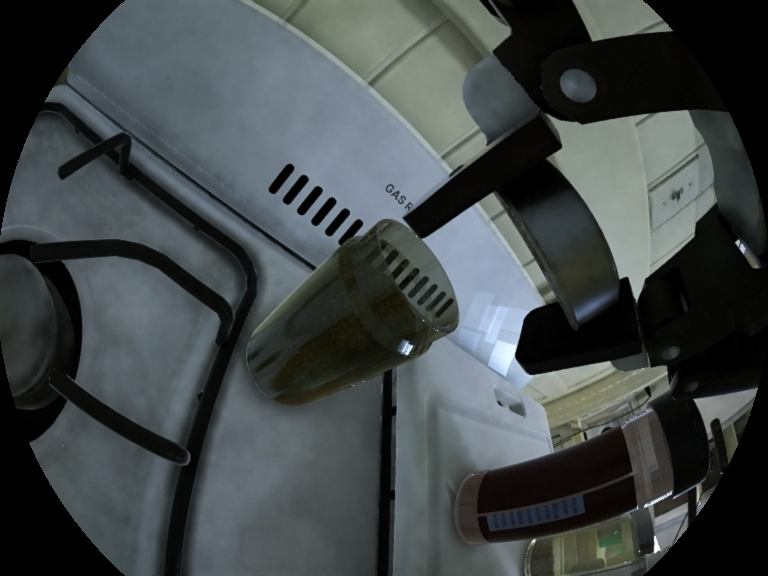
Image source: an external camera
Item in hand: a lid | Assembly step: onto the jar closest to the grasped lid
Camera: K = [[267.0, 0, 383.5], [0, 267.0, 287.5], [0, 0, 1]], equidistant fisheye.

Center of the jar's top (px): (422, 271)
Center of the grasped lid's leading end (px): (532, 252)
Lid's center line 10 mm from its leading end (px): (563, 232)
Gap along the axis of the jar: 30.8 mm
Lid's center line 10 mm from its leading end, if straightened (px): (563, 232)
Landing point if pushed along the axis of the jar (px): (440, 307)
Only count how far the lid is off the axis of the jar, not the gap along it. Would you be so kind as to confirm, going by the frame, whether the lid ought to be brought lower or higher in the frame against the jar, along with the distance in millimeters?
Higher, 11.7 mm
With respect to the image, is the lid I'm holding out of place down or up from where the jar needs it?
down
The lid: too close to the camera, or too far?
Too close
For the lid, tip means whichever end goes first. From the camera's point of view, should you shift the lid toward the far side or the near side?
The far side
